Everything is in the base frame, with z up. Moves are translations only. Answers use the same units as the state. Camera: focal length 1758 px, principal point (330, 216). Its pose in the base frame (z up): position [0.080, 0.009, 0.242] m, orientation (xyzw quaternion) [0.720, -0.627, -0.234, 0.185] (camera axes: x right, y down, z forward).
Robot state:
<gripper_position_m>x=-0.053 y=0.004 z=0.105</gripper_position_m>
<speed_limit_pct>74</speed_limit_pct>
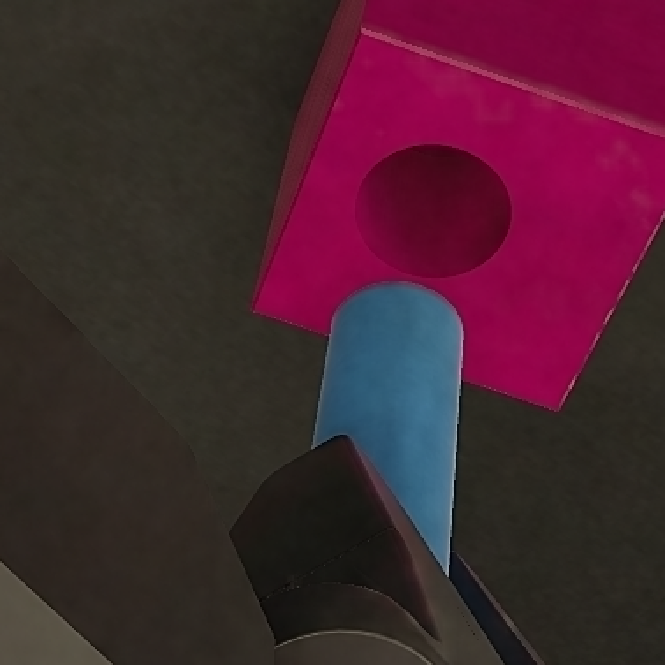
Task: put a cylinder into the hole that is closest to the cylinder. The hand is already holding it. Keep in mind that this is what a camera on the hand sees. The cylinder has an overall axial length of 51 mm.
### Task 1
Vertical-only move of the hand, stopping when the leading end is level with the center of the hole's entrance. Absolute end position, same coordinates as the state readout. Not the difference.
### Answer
x=-0.053 y=0.004 z=0.083
